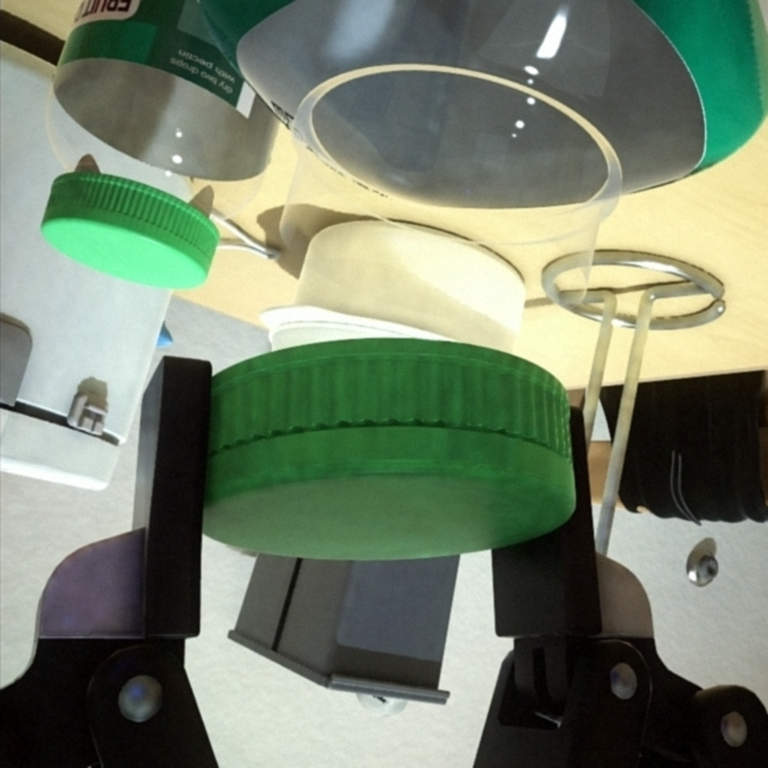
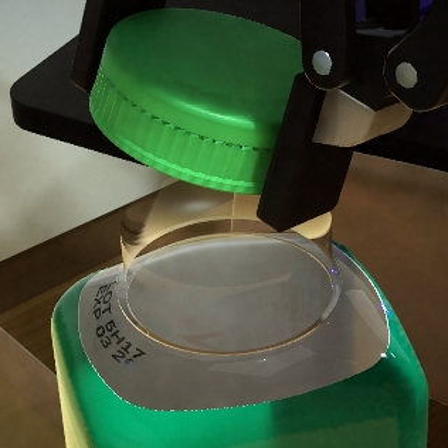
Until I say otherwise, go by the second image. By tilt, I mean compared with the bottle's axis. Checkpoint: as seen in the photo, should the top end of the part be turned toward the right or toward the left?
left

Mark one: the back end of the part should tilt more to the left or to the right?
left

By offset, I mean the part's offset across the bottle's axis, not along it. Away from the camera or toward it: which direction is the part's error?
Away from the camera.

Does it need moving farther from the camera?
No.

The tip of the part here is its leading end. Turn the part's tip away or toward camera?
away

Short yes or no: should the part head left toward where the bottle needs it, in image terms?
No

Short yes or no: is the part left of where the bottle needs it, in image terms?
Yes
